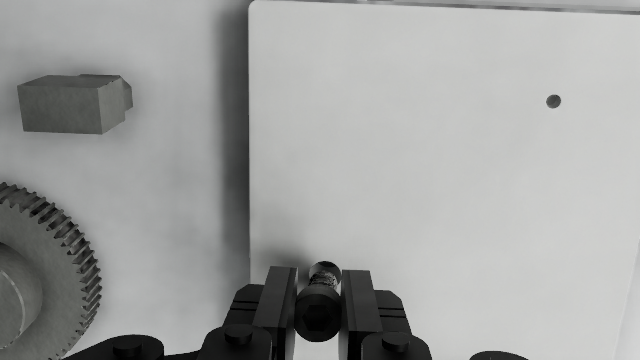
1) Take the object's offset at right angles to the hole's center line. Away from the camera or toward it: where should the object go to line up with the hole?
Toward it
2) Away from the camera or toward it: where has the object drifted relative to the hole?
Away from it
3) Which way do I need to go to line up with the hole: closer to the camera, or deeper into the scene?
Closer to the camera.
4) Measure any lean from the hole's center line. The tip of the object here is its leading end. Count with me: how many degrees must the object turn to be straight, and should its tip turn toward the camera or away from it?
12 degrees, toward the camera.
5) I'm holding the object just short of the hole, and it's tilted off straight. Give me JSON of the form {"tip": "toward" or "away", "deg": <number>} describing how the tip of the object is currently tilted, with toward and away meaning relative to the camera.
{"tip": "away", "deg": 12}
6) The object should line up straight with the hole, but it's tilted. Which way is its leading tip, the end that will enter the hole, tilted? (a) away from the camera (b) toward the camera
a
